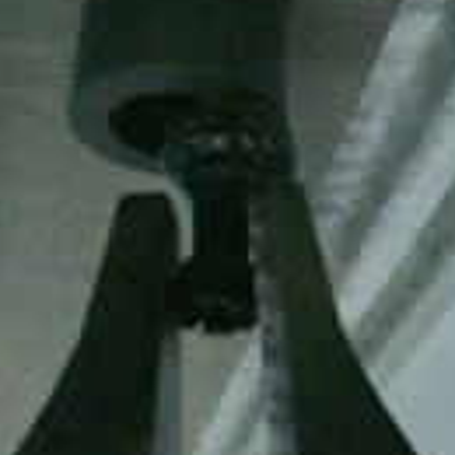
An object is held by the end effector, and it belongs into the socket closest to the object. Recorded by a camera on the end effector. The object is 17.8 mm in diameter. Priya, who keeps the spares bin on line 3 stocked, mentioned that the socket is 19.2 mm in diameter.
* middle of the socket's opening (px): x=177, y=127
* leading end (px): x=231, y=137
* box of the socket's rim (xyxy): [108, 92, 246, 160]
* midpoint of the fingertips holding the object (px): x=215, y=259
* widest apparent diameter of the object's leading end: 131 px
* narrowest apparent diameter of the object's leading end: 74 px
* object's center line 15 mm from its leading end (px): x=222, y=232
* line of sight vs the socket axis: 61 deg
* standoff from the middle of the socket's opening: 4.0 mm
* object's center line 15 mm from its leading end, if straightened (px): x=224, y=238
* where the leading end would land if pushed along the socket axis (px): x=233, y=111
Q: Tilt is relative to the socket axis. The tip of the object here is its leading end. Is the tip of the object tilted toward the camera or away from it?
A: away
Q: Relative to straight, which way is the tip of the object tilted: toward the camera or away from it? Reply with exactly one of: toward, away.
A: away
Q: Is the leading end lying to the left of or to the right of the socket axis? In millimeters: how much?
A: 7.4 mm right
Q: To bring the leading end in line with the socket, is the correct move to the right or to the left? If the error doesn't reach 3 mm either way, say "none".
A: left
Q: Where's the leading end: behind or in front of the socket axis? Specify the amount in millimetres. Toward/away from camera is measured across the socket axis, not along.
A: 5.7 mm in front
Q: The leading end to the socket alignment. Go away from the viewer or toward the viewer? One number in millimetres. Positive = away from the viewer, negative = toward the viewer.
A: 5.7
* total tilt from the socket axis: 6 deg
